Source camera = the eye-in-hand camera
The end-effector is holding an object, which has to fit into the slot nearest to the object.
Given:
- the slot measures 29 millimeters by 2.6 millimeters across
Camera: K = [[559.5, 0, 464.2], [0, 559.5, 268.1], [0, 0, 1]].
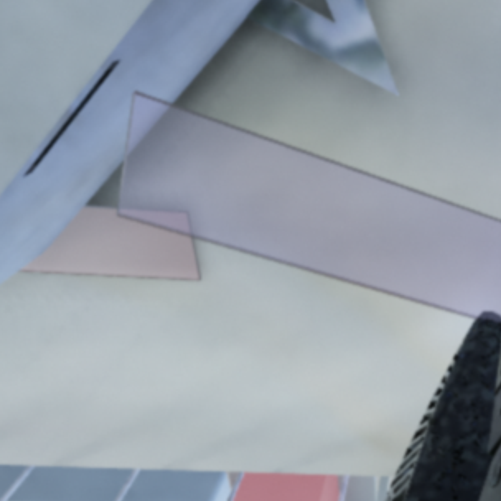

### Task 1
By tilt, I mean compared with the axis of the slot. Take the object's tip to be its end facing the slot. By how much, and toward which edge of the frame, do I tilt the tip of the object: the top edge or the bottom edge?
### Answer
24° toward the top edge
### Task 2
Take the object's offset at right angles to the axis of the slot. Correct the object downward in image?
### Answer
Yes
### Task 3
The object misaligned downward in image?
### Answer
No
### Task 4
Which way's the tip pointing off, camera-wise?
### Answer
Away from the camera.
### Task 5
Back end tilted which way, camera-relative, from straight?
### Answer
Toward the camera.
